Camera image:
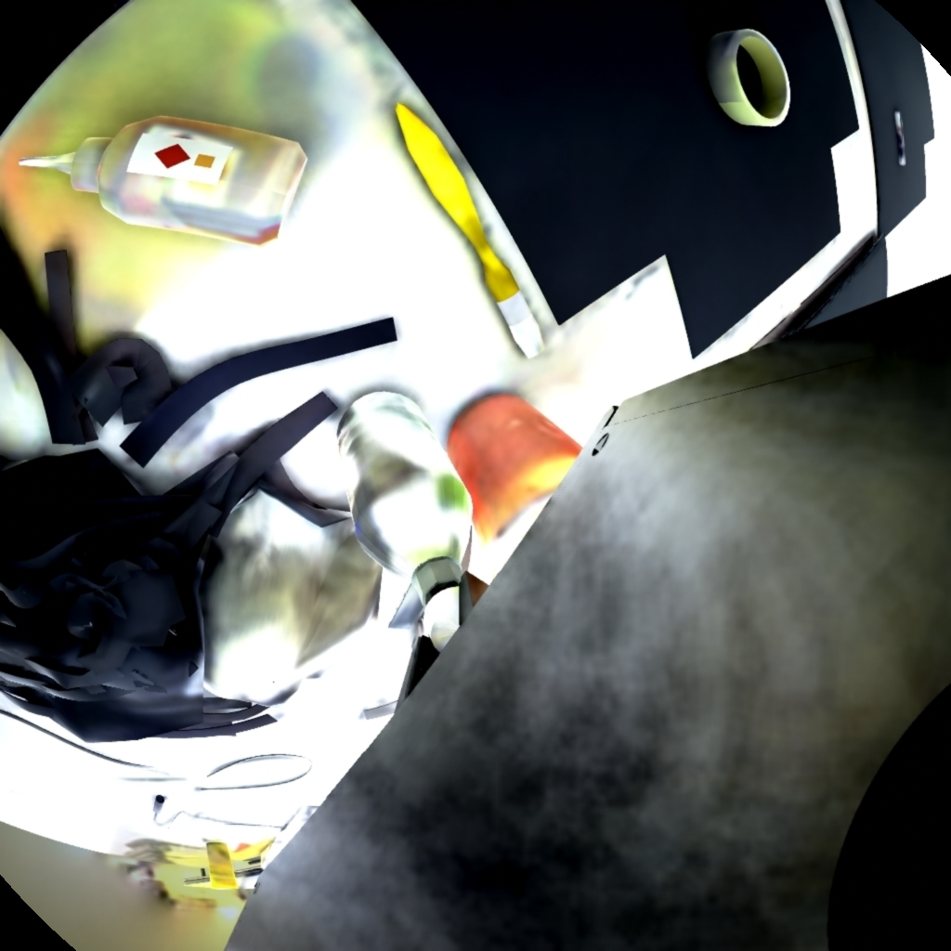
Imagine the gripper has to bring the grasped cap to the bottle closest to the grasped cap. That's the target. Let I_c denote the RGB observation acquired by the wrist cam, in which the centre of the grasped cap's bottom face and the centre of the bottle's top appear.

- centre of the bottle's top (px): (445, 595)
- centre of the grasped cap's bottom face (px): (453, 612)
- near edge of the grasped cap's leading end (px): (443, 588)
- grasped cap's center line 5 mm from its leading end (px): (456, 617)
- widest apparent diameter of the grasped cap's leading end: 61 px
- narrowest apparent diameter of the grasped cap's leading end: 50 px
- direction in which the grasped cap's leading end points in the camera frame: [-0.29, -0.22, 0.93]
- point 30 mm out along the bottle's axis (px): (467, 646)
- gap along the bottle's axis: 1.08 cm
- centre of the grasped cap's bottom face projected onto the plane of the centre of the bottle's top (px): (446, 594)
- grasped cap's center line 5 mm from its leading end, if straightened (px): (457, 620)
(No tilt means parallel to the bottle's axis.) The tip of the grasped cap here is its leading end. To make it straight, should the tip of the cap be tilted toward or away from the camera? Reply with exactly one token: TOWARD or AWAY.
TOWARD
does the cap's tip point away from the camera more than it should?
yes
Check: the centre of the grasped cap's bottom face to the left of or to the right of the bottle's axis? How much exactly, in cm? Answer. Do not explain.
right, 0.05 cm
